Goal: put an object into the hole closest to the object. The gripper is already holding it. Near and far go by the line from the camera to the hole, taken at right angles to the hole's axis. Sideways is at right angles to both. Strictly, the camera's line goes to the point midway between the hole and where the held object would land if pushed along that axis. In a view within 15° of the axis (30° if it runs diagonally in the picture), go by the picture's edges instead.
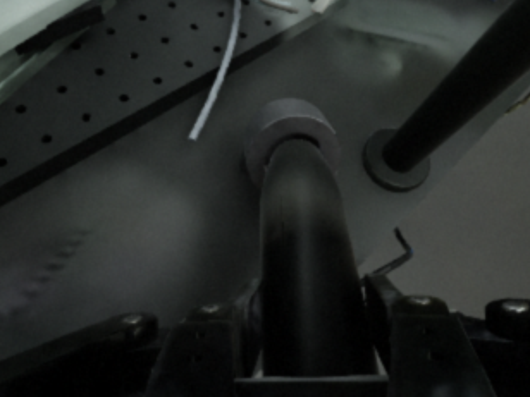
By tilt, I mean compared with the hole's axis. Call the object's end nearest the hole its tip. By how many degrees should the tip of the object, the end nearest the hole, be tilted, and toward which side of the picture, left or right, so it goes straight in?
10° to the left
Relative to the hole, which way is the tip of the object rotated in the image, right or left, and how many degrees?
Right, 10 degrees
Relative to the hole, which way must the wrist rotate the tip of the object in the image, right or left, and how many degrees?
Left, 10 degrees
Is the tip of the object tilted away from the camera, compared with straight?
No
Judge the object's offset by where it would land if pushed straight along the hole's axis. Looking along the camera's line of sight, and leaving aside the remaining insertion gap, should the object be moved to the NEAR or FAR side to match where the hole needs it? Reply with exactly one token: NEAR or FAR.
FAR
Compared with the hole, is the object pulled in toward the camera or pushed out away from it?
Pulled in
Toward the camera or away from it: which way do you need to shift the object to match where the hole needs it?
Away
